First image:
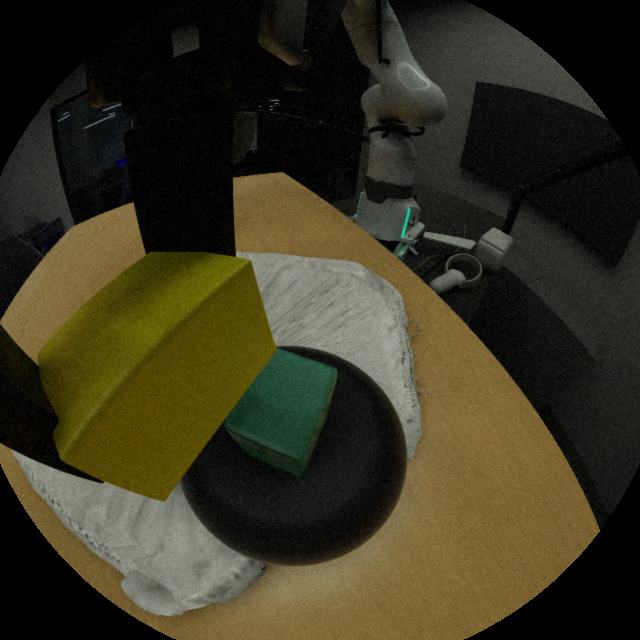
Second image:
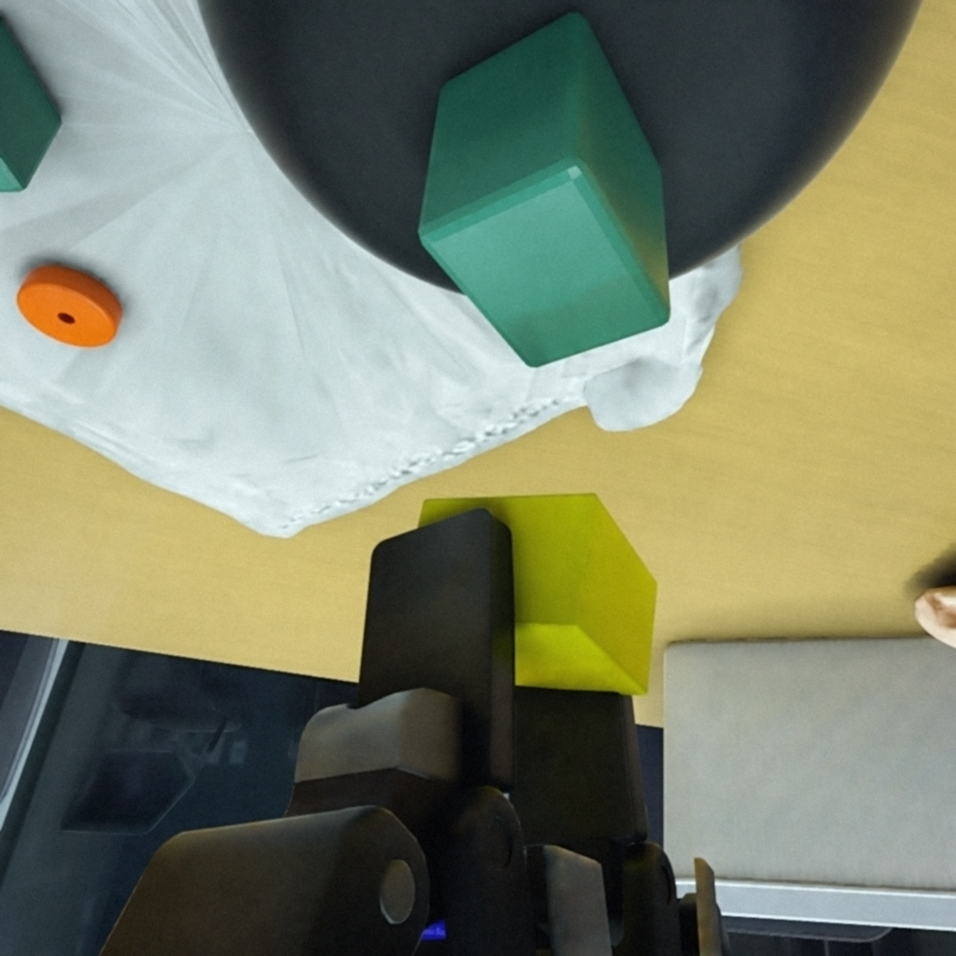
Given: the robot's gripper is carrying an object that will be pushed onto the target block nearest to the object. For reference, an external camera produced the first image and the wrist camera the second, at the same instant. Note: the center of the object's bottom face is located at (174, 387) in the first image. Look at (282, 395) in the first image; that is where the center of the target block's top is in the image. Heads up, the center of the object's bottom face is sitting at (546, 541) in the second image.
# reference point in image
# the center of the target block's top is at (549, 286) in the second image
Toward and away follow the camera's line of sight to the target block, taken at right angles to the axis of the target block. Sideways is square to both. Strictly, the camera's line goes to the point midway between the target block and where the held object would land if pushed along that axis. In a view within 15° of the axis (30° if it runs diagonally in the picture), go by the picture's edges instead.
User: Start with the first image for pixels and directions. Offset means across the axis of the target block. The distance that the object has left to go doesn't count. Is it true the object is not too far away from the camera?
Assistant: Yes

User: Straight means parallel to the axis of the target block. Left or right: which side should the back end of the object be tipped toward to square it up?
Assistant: Right

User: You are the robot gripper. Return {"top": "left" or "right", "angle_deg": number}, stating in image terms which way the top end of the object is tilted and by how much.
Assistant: {"top": "left", "angle_deg": 5}

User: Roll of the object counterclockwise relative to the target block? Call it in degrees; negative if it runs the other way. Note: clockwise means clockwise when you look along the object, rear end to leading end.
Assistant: -7

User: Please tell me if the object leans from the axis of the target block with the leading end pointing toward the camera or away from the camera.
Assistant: Toward

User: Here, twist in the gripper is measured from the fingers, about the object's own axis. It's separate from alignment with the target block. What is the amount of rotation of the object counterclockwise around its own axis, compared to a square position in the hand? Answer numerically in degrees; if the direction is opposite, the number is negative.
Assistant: -8
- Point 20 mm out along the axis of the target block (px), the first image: (277, 362)
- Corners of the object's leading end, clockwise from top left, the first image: (190, 313), (278, 350), (165, 503), (98, 412)
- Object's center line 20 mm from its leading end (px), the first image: (116, 313)
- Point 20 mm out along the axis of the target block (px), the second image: (546, 382)
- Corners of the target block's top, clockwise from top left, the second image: (414, 240), (578, 165), (673, 327), (528, 374)
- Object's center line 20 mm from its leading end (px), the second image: (528, 657)
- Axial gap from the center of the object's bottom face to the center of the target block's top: 33.9 mm
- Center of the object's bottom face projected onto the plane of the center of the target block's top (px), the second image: (552, 383)
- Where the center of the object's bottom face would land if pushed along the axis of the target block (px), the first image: (220, 438)

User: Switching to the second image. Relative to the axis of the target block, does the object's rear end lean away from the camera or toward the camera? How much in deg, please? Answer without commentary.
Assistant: Away, 4 degrees

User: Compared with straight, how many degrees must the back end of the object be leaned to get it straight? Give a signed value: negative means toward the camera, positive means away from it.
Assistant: -4°
